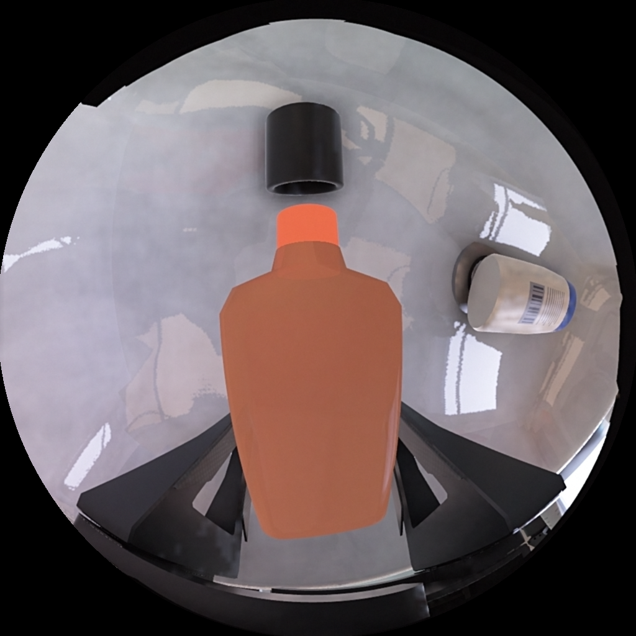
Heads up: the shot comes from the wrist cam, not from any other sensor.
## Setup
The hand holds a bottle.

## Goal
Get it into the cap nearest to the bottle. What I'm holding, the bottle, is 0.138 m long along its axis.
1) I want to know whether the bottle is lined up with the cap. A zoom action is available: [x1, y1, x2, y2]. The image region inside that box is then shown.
[130, 110, 480, 460]
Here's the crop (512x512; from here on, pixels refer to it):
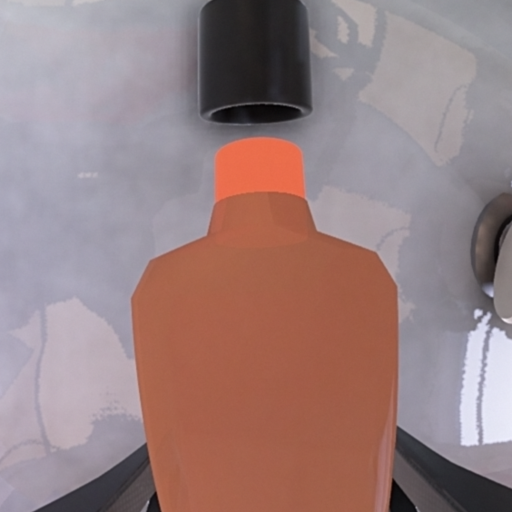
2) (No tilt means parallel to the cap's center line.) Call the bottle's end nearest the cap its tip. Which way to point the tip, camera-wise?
Toward the camera.
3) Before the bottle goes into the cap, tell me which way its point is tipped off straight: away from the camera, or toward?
Away
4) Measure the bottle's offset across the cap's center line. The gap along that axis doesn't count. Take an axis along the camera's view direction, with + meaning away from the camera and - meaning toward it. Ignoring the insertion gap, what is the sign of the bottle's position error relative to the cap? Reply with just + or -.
-
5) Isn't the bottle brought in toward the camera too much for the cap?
Yes
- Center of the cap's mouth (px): (256,115)
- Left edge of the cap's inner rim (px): (210,118)
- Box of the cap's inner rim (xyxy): [210, 104, 301, 123]
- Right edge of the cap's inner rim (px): (301,114)
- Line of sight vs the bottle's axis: 65 degrees
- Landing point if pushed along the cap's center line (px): (257,113)
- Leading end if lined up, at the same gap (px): (257,157)
